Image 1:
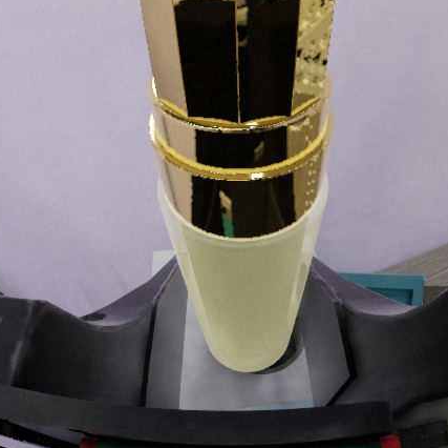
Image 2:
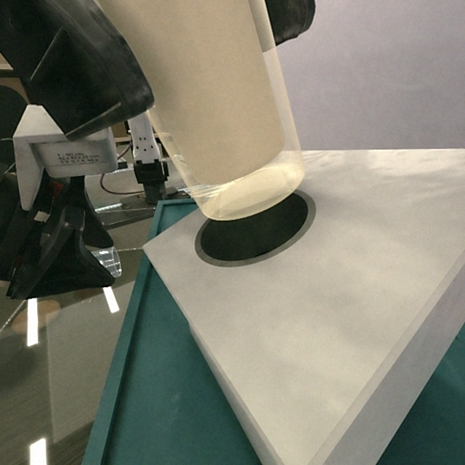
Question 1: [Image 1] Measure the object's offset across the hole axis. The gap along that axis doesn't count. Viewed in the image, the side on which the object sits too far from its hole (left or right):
Left
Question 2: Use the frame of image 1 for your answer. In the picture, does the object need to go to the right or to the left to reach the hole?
It needs to go to the right.
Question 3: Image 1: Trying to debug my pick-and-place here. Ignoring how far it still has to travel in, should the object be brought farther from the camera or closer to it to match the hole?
Farther
